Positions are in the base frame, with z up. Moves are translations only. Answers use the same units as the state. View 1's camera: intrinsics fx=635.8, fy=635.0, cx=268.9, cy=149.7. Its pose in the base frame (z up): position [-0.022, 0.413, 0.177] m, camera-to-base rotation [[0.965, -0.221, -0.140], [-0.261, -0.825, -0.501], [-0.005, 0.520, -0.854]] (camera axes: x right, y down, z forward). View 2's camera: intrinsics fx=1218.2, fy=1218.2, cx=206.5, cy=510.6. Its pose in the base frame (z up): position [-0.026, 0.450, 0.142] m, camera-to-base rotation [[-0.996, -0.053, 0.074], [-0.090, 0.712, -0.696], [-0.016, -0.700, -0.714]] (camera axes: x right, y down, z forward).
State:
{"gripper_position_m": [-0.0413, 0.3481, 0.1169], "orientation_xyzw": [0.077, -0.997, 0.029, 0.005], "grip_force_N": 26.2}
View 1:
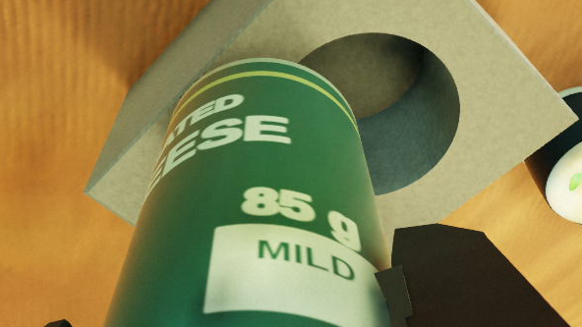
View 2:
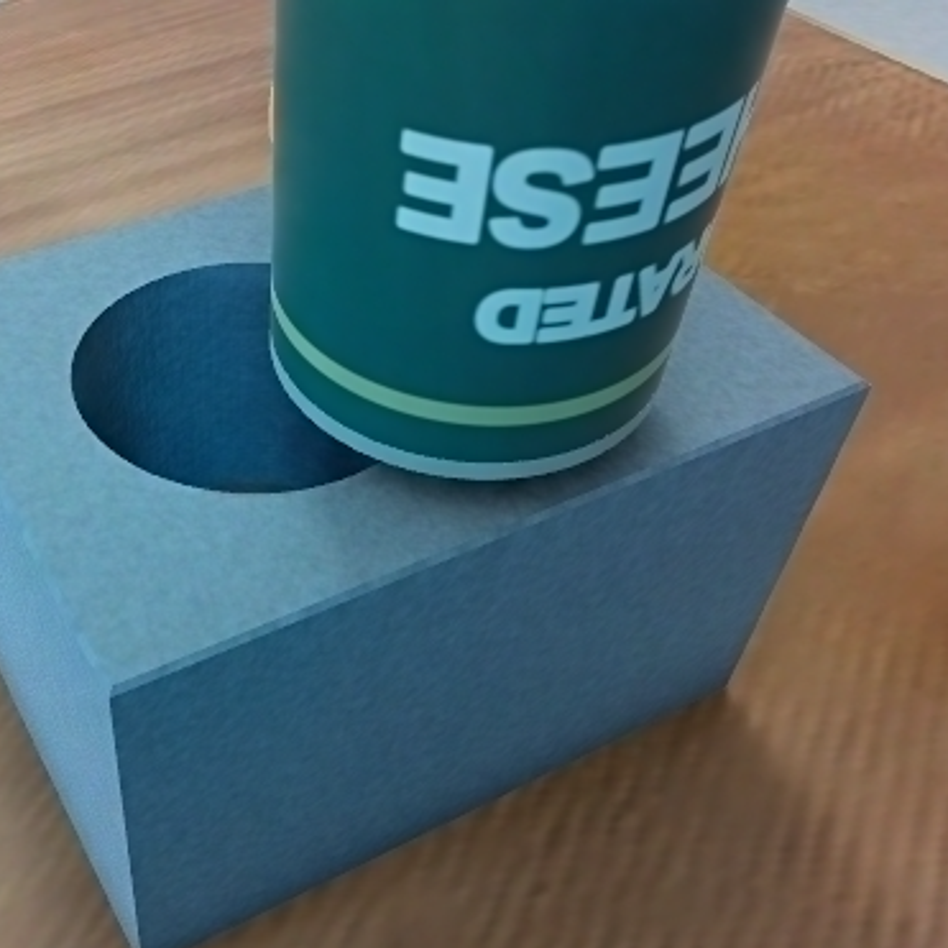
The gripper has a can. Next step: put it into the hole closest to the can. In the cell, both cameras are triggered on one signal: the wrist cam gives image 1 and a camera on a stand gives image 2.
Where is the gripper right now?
[-0.0413, 0.3481, 0.1169]
